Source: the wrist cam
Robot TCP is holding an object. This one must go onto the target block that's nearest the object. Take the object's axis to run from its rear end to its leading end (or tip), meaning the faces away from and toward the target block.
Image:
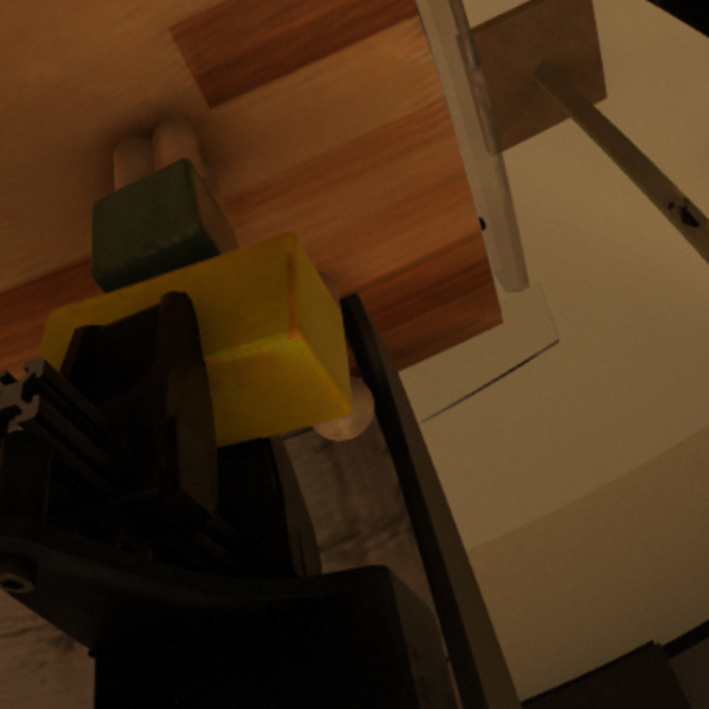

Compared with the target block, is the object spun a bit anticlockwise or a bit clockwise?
anticlockwise

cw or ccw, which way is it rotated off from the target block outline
ccw

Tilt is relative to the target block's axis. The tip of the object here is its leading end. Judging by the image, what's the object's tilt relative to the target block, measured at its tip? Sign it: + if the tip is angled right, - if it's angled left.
10°

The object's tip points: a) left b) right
b

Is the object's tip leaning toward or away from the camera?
It's leaning toward the camera.

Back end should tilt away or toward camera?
toward
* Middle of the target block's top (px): (174, 292)
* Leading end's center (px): (193, 313)
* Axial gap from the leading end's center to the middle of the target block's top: 7.6 mm
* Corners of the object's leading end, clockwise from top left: (47, 308), (292, 225), (343, 311), (113, 379)
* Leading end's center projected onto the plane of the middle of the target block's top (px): (189, 290)
